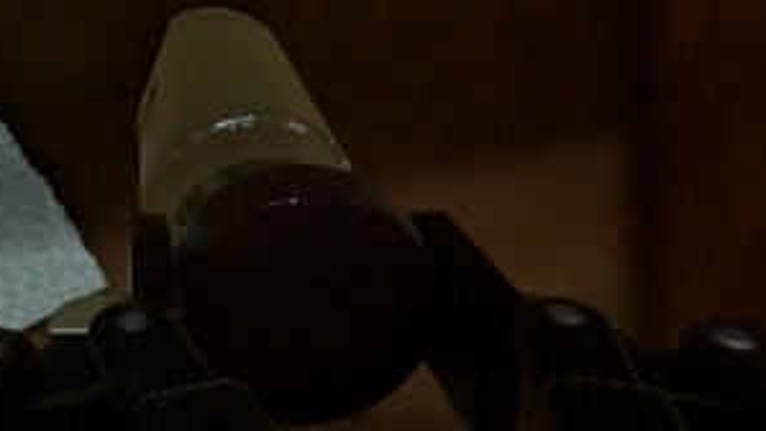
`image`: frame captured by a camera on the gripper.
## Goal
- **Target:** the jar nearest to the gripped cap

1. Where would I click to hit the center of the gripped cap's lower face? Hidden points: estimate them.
[292, 278]
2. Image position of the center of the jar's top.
[261, 246]
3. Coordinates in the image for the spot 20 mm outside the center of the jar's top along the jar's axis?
[281, 309]
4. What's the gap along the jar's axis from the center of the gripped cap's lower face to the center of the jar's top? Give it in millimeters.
6.7 mm
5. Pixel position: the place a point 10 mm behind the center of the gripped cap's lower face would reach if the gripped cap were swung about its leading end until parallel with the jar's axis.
[304, 311]
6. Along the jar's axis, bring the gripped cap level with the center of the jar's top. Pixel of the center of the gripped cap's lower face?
[285, 258]
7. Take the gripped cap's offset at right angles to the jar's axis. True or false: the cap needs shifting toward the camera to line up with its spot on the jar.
True
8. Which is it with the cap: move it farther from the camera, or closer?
Move it closer to the camera, 3.8 mm.
